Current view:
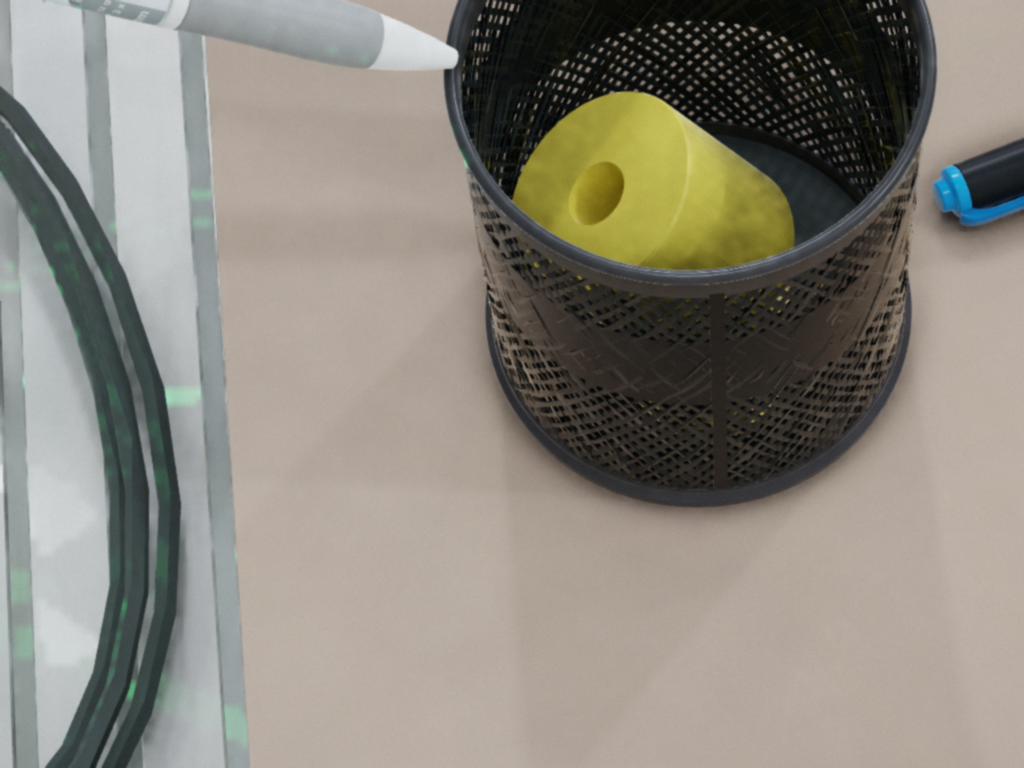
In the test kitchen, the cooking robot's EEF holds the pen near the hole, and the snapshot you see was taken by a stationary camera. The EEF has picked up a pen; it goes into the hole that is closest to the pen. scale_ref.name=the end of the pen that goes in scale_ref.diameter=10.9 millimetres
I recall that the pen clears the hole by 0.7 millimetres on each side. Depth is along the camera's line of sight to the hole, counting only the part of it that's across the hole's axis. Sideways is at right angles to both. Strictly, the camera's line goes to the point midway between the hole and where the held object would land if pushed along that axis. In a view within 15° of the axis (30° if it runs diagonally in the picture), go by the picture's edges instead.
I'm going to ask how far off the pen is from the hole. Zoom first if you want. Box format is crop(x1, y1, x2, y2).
crop(150, 0, 660, 510)
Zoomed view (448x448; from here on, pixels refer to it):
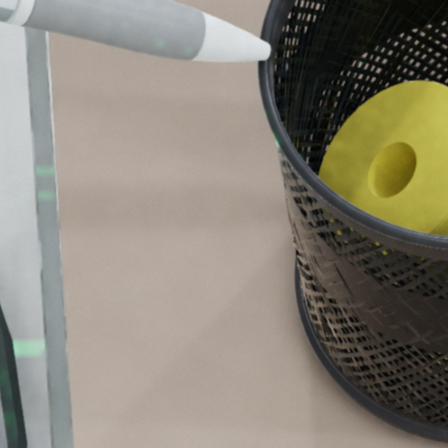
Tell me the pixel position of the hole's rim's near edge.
(409, 182)
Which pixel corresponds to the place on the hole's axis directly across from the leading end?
(262, 83)
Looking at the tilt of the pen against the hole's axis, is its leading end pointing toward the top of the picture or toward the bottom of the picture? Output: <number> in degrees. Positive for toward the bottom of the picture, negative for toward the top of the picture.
-19.1
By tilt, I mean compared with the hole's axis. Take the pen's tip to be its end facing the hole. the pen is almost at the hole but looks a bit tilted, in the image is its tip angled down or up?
its tip is angled up.
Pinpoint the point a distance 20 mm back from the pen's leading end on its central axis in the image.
(173, 30)
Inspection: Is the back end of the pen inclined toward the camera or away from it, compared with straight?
The back end is inclined 12.8° away from the camera.
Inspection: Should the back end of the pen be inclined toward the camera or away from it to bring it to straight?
The back end should be inclined 12.8° toward the camera.
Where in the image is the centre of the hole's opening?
(392, 169)
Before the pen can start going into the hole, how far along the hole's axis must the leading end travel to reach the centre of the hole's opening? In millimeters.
41 mm
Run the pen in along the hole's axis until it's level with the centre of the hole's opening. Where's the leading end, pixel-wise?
(395, 139)
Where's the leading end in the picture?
(267, 52)
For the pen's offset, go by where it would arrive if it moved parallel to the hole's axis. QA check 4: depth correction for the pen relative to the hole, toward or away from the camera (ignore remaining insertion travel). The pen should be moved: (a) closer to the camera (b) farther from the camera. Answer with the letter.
a
